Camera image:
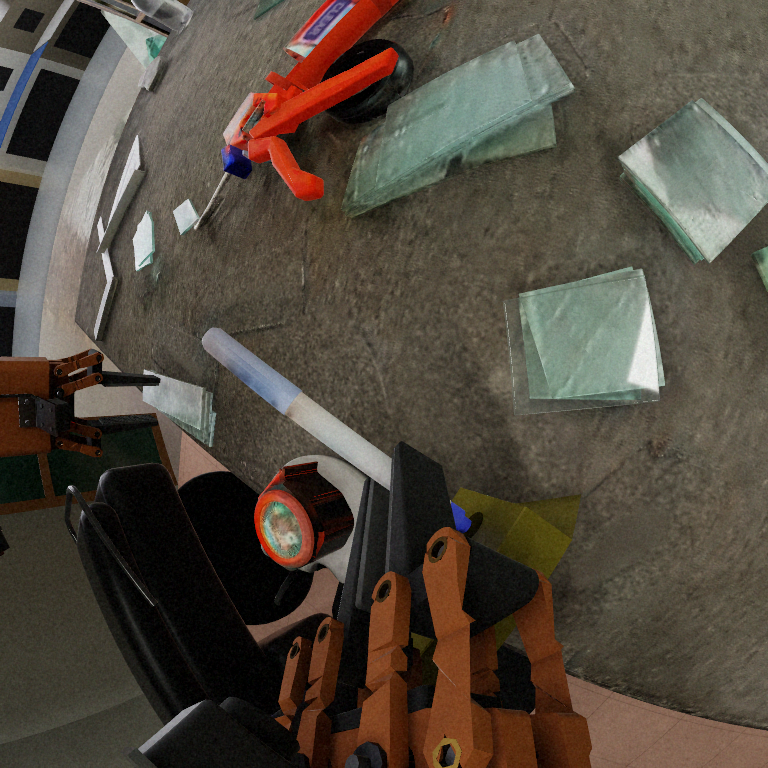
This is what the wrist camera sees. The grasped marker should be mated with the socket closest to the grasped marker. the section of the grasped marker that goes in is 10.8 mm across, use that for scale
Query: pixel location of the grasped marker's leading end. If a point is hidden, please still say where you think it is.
(466, 526)

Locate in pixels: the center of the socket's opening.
(471, 526)

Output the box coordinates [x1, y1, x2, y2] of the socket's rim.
[460, 511, 483, 540]

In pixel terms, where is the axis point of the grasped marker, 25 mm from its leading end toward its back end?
(420, 495)

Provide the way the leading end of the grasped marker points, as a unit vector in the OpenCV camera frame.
[0.80, 0.60, 0.06]

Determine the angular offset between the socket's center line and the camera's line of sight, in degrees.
63.7

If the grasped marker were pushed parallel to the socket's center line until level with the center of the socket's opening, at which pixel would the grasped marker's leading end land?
(468, 528)

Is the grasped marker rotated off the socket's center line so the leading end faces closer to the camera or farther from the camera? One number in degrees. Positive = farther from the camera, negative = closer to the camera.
+0.1

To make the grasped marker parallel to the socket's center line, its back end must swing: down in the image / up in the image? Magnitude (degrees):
0.2° down

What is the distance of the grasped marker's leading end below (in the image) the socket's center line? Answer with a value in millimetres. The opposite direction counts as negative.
+1.3

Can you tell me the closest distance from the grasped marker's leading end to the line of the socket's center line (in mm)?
1.6

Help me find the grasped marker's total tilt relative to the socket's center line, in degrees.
0.2
